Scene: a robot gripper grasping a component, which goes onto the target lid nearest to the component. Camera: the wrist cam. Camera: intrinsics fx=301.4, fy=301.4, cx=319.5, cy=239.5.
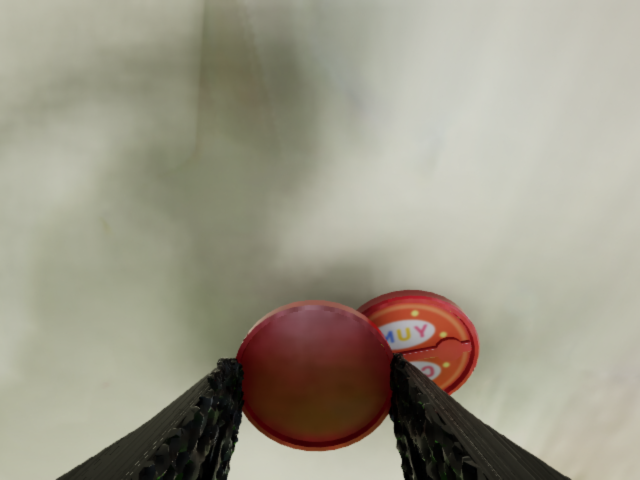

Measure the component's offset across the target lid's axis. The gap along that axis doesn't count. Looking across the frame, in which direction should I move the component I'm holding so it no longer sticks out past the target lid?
To the right.

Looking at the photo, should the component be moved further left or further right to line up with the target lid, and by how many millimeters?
Further right, 31.3 mm

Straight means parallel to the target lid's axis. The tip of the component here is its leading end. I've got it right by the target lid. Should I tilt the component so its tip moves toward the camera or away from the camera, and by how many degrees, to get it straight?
Tip toward the camera, 8.8°

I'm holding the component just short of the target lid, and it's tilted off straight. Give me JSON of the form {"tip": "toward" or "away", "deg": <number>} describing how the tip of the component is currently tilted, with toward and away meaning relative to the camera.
{"tip": "away", "deg": 8.8}

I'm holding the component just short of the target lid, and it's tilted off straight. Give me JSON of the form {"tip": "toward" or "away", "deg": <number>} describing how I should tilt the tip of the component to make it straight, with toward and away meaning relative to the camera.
{"tip": "toward", "deg": 8.8}

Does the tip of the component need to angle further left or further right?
Further right

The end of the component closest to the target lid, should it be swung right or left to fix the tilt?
It should be swung right.

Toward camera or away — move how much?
9.0 mm away from the camera.

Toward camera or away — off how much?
9.0 mm toward the camera.

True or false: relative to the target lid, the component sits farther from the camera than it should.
False
